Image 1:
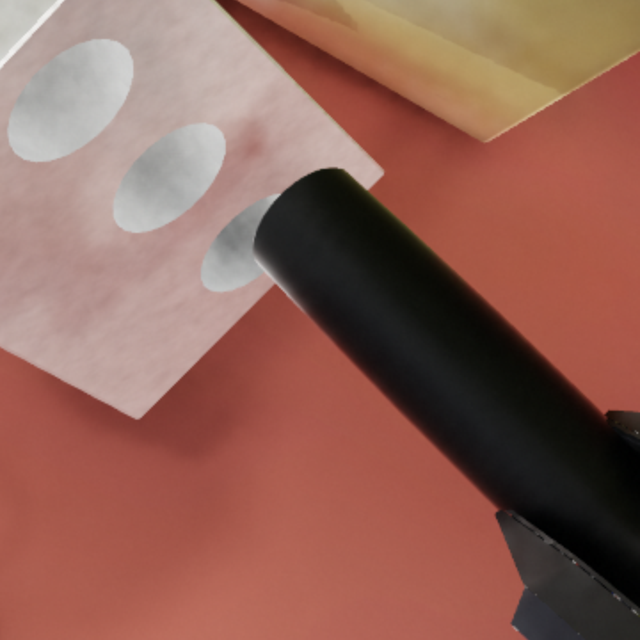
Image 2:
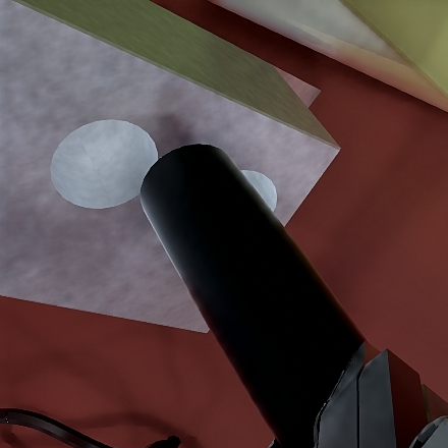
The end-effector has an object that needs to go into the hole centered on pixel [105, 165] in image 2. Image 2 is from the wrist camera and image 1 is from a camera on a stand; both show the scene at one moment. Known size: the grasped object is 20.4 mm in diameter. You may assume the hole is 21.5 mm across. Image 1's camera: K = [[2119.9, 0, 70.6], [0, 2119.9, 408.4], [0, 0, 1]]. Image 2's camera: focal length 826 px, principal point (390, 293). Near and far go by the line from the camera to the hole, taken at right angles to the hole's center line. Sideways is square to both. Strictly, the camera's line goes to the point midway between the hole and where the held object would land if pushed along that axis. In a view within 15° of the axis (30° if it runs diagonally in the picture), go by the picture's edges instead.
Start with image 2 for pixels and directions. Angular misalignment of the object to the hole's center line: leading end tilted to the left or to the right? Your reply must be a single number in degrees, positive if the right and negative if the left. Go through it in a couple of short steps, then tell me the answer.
Leading end at (188, 184)
50 mm back along its center line: (305, 360)
If it were straight, that would be at (297, 365)
The difference has a component of 8.8 px to the right
At about 6.31 px/mm, that's 8.8 / 6.31 = 1.4 mm
Its tail end leans asin(1.4 / 50) = 2° that way, so its leading end points to the left
=> -2
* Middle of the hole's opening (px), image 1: (169, 178)
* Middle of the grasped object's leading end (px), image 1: (299, 215)
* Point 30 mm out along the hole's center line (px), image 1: (287, 304)
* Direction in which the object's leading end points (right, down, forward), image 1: [-0.58, -0.66, 0.47]
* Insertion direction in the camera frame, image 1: [-0.56, -0.68, 0.48]
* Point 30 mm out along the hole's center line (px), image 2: (153, 258)
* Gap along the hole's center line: 17.2 mm
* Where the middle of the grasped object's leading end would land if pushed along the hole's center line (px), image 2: (159, 136)
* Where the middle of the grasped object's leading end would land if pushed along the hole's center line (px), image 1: (232, 146)
